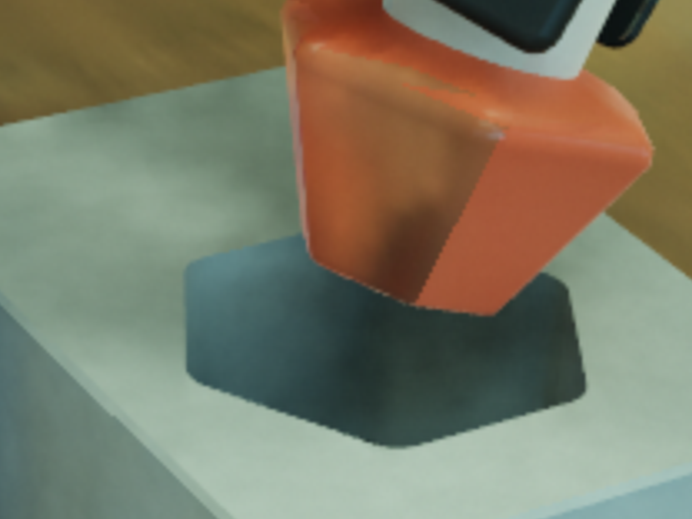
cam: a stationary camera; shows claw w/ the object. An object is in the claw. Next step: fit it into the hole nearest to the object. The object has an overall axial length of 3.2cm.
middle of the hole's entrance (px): (382, 328)
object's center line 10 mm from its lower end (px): (443, 143)
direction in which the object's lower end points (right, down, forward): [-0.34, 0.91, 0.24]
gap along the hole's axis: 4.6 mm
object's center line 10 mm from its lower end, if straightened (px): (408, 149)
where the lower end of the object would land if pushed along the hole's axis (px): (391, 330)
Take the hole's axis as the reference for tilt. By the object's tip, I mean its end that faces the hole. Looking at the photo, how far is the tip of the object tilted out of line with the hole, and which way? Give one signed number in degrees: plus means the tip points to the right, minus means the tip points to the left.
-14°
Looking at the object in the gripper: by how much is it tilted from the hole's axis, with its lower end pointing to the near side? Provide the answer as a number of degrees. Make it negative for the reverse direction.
+16
